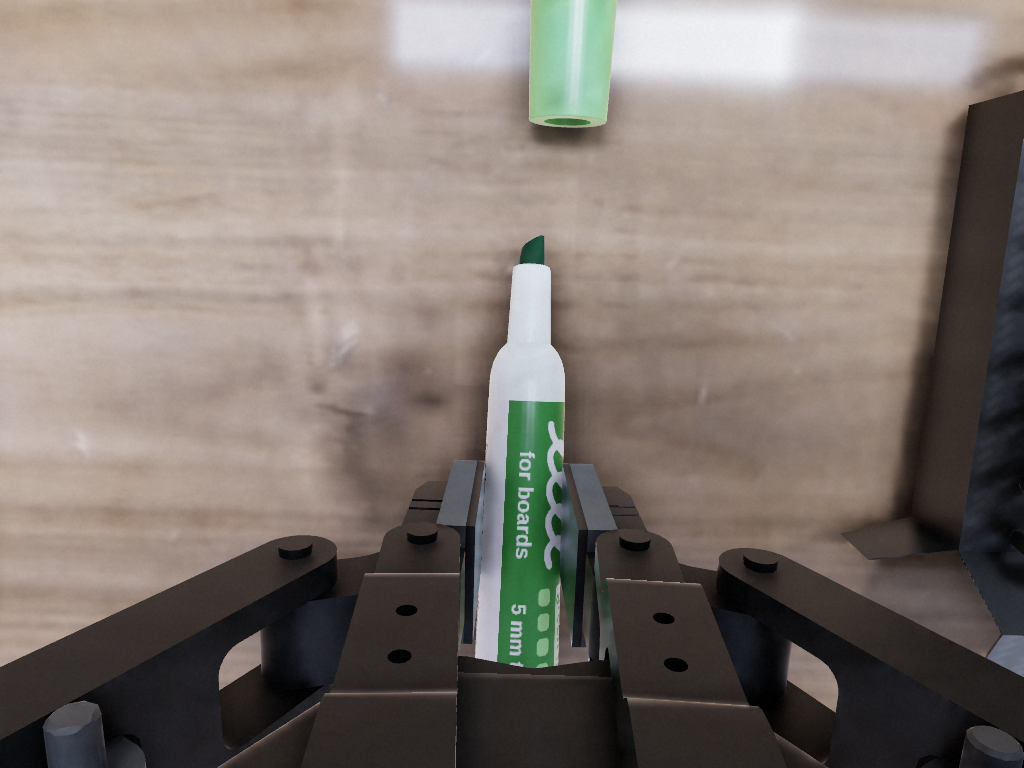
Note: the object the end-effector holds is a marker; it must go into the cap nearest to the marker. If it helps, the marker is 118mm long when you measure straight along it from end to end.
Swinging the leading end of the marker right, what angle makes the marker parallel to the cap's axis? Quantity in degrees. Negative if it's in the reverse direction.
1
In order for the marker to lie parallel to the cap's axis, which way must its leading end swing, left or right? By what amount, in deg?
Right, 1°
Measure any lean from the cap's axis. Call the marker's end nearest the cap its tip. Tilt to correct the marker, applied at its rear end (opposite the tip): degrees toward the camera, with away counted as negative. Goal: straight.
-12°
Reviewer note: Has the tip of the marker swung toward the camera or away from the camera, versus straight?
The tip has swung 12° away from the camera.
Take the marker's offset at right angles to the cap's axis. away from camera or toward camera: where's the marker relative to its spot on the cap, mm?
away from camera, 3 mm
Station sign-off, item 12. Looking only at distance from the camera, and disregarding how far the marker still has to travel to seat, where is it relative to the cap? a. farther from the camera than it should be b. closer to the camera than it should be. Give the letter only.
a
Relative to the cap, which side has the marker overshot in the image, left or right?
Left
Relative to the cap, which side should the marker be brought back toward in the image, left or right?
Right
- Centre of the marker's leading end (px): (537, 235)
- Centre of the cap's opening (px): (567, 121)
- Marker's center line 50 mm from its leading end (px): (527, 470)
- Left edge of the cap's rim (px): (543, 121)
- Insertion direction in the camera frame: [0.04, -0.98, -0.20]
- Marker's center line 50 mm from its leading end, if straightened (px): (526, 460)
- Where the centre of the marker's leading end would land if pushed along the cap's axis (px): (542, 122)
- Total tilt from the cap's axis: 12°
